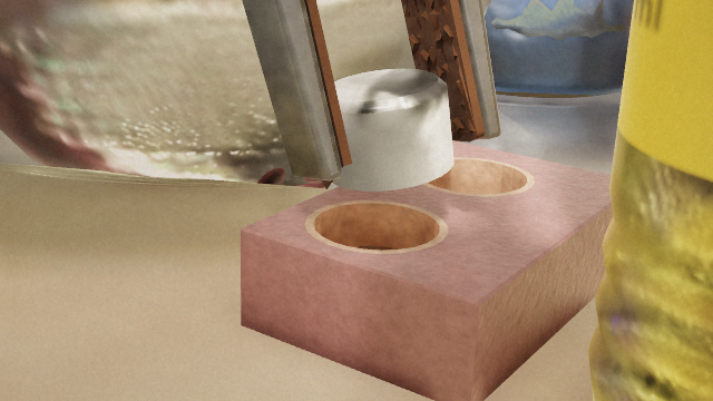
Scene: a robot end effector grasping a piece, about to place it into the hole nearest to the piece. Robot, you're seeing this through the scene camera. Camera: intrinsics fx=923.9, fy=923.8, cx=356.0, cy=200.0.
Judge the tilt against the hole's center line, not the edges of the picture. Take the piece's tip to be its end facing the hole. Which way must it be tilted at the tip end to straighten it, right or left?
left
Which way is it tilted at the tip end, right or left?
right
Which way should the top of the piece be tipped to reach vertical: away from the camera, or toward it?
away
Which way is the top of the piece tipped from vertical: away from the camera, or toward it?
toward
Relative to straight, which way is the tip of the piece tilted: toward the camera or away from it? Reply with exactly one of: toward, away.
away
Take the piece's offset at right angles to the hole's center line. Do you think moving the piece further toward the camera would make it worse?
Yes
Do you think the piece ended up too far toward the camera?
Yes
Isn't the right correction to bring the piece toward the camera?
No
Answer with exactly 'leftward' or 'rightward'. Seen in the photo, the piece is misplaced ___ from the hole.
rightward
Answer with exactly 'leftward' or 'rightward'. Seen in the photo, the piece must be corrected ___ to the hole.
leftward
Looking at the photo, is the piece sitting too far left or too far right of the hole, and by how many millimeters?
Too far right, 2.6 mm
